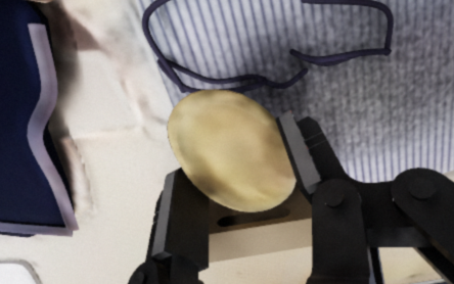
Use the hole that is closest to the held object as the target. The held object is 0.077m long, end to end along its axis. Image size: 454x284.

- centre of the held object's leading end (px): [270, 206]
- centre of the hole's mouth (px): [253, 217]
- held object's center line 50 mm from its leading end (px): [228, 145]
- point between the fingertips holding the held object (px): [238, 162]
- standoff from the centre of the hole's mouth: 2.4 mm
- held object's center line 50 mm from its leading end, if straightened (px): [258, 118]
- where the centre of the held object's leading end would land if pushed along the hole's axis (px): [271, 209]
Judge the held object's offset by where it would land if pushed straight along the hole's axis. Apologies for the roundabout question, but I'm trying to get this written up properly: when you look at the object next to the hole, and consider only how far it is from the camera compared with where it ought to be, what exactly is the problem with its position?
It's too far from the camera
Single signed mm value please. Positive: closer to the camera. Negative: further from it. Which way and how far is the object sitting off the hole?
-3.3
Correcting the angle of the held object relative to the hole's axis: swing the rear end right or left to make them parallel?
right
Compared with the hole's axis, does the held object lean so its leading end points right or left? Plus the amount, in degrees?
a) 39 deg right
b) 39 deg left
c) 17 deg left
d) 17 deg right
d
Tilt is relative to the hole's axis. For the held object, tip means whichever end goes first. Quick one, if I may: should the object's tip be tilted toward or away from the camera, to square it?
Toward
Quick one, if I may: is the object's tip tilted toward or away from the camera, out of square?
Away
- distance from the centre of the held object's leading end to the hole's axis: 10.3 mm
